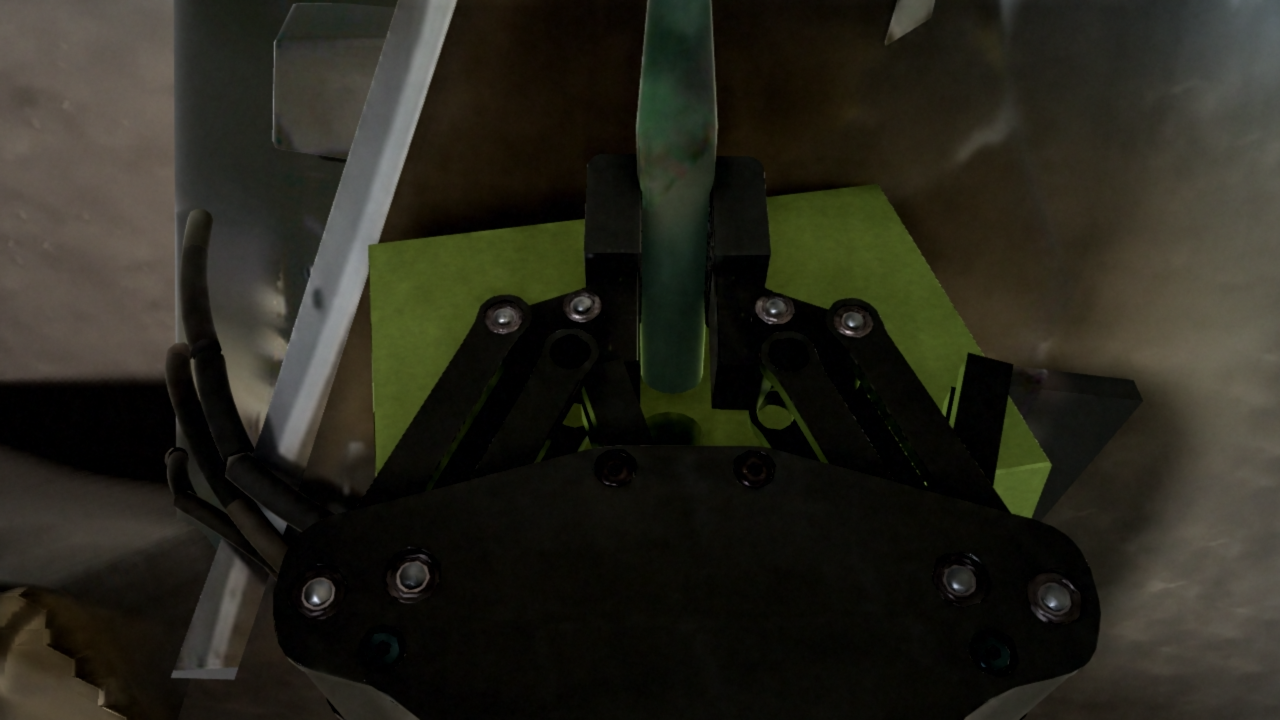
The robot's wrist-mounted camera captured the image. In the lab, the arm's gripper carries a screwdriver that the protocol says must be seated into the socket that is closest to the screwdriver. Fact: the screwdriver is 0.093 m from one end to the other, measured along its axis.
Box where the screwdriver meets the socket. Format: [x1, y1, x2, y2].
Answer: [490, 210, 870, 590]
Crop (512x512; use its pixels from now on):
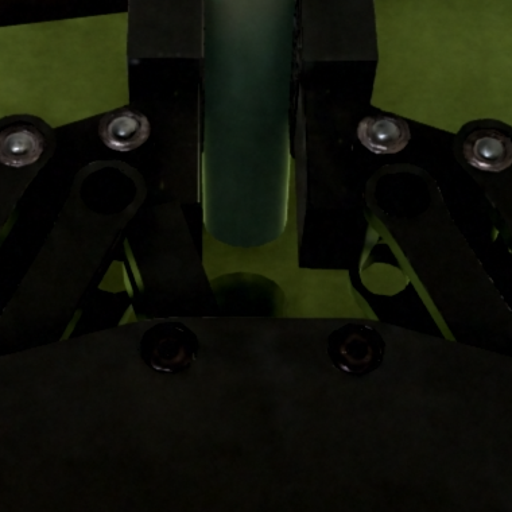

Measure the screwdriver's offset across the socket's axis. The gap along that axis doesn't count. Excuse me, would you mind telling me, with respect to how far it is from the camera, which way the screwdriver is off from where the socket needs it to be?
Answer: Too far from the camera

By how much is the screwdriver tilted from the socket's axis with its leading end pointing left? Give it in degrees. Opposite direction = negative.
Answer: 0

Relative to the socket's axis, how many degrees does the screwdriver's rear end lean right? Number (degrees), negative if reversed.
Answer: 0

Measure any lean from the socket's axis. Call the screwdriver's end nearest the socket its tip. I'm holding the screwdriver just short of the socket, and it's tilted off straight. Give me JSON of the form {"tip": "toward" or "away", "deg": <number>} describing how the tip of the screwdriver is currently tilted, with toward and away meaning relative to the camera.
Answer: {"tip": "toward", "deg": 5}

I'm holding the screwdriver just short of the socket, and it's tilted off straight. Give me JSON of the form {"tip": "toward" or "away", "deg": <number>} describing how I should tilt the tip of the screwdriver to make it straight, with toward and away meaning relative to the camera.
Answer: {"tip": "away", "deg": 5}

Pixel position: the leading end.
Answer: (244, 227)

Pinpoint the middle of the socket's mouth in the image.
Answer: (242, 304)

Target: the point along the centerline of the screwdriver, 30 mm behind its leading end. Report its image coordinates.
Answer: (249, 13)

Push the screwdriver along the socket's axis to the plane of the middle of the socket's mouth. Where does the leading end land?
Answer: (242, 300)

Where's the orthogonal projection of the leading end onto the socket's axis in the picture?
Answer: (244, 231)

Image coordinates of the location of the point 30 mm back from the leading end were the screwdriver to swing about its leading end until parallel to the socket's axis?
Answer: (249, 27)
